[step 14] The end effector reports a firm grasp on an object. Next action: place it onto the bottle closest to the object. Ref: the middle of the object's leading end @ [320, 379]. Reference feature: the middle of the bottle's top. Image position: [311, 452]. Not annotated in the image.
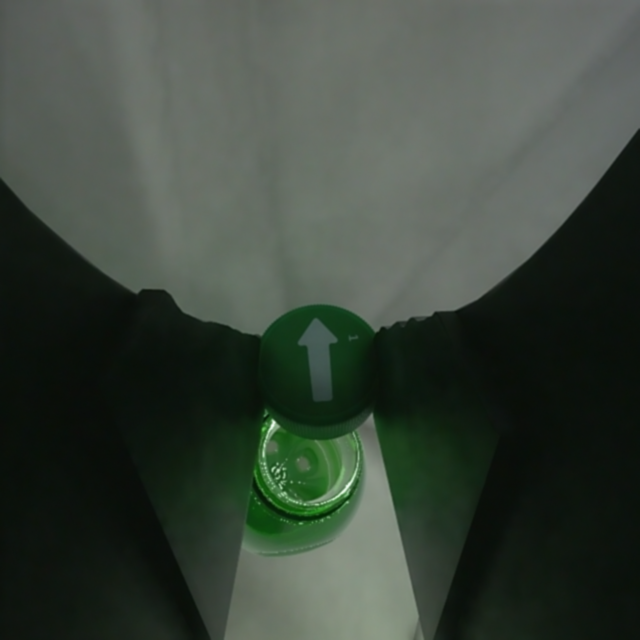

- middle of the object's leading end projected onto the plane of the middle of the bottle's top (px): [317, 383]
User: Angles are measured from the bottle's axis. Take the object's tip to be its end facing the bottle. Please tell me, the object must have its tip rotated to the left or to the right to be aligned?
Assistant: To the left.
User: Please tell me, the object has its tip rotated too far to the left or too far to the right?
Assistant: Too far to the right.
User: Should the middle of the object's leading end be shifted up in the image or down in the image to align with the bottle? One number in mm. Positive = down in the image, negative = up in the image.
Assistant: +17.0
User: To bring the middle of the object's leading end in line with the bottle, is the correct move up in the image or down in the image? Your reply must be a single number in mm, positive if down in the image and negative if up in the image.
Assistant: +17.0
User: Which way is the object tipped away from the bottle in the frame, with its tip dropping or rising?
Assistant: dropping
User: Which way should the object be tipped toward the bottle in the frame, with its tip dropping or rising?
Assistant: rising
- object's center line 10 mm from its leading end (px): [319, 363]
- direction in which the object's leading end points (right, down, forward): [0.01, 0.49, 0.87]
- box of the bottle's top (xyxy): [259, 401, 362, 509]
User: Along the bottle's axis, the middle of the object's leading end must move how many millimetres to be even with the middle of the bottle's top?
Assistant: Hard to tell from nearly end-on: roughly 0 to 11 mm. A look from the side would settle it.
